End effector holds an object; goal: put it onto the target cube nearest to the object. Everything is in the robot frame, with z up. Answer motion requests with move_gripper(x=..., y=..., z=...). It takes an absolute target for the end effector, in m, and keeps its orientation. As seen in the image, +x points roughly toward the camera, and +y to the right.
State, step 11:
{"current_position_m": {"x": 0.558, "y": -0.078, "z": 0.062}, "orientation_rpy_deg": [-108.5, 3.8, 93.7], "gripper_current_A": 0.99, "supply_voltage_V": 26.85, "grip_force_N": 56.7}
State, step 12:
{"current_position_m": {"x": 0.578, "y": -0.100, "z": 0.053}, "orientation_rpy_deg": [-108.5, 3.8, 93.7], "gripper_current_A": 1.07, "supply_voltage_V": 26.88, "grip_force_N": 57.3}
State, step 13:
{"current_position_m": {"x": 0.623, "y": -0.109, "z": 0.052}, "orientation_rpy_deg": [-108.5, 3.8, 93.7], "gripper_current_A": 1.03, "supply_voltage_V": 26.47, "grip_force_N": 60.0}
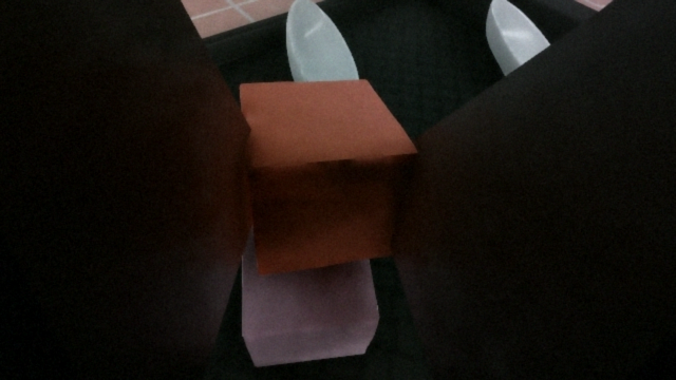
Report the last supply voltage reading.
26.47 V

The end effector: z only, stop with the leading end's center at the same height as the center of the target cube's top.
move_gripper(x=0.623, y=-0.109, z=0.047)

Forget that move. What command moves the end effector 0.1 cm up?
move_gripper(x=0.623, y=-0.109, z=0.053)
